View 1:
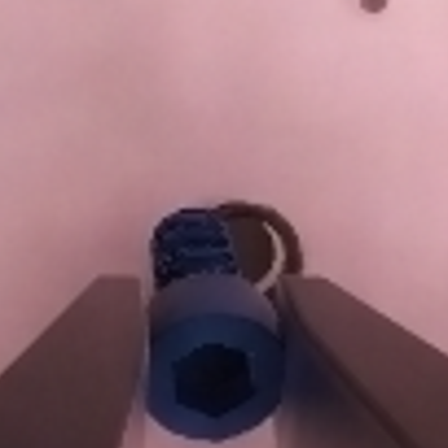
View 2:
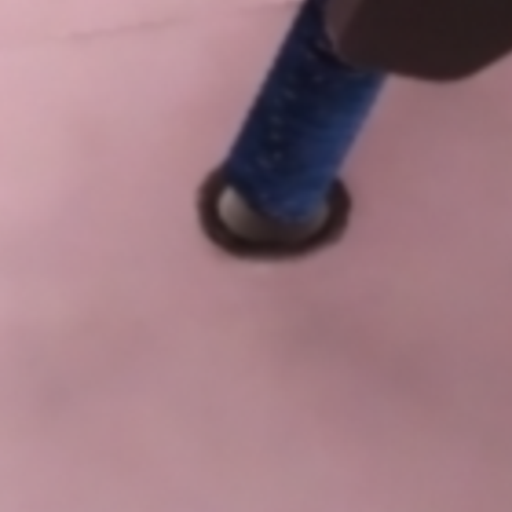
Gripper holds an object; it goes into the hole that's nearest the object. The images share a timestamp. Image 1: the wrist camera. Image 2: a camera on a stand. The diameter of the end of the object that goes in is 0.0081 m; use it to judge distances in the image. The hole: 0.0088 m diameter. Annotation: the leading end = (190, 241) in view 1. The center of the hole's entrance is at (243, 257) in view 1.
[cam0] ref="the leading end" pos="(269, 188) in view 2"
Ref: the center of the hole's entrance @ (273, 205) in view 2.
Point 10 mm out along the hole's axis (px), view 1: (252, 265)
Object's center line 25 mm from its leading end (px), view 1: (211, 362)
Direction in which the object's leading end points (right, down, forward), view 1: [0.01, -0.20, 0.98]
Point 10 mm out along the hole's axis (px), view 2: (278, 116)
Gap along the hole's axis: 8.6 mm
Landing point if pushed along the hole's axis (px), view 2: (265, 264)
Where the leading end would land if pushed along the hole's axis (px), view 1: (186, 236)
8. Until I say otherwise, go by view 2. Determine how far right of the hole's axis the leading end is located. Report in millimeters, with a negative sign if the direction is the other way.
-0.4
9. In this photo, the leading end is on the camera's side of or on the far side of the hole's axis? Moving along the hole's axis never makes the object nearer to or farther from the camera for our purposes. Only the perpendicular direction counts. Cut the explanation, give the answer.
Camera's side
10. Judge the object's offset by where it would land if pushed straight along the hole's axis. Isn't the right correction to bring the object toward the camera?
No
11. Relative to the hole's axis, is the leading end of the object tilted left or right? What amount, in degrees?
Left, 19°
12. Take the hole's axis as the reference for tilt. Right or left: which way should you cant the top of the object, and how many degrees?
Left, 19 degrees
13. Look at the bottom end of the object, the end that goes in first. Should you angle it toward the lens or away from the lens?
away
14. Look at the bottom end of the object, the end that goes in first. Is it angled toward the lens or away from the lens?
toward
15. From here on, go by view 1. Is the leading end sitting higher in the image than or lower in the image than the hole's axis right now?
Higher
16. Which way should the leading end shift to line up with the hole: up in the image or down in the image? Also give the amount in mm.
Down, 2.5 mm
